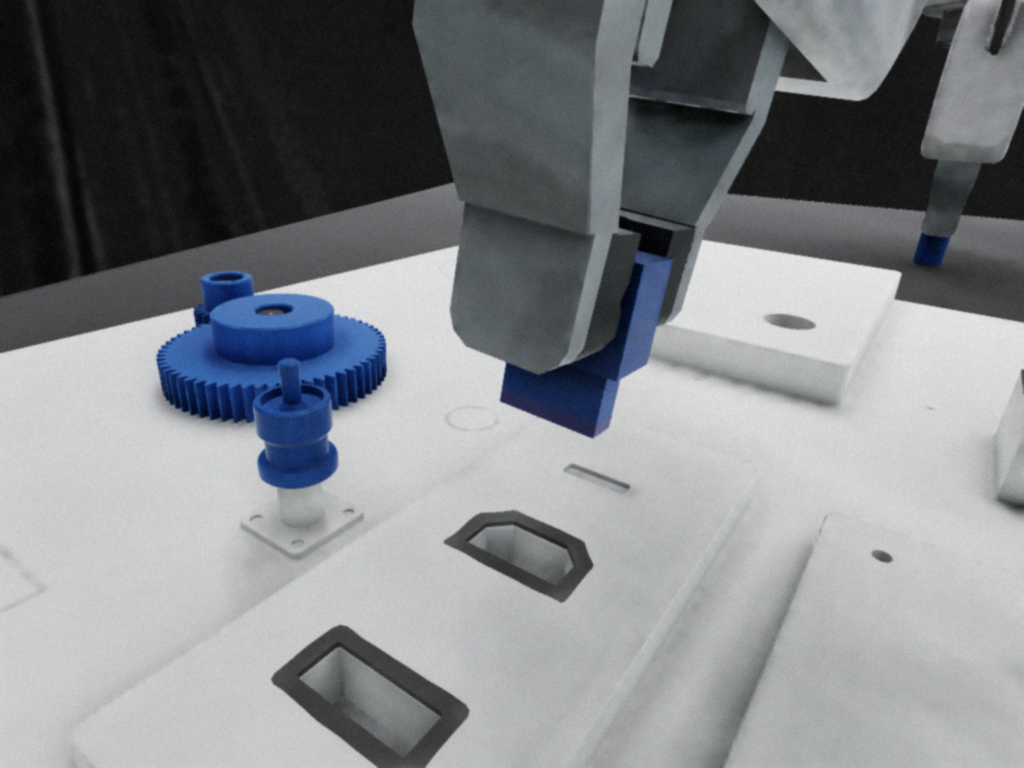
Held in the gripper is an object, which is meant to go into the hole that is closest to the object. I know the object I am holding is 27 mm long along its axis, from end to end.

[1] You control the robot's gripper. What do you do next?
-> Tilt the object's back end 6 degrees left and 4 degrees toward the camera, pivoting on its bottom. Move the object 3.6 mm left and 2.4 mm toward the camera. Then push it straight in.
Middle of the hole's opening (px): (524, 547)
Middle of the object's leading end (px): (556, 412)
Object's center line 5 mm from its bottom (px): (562, 383)
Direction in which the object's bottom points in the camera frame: [-0.16, 0.92, 0.35]
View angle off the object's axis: 67 degrees
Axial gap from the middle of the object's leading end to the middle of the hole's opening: 25.1 mm
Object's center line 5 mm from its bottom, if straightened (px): (558, 384)
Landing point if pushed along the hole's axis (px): (545, 540)
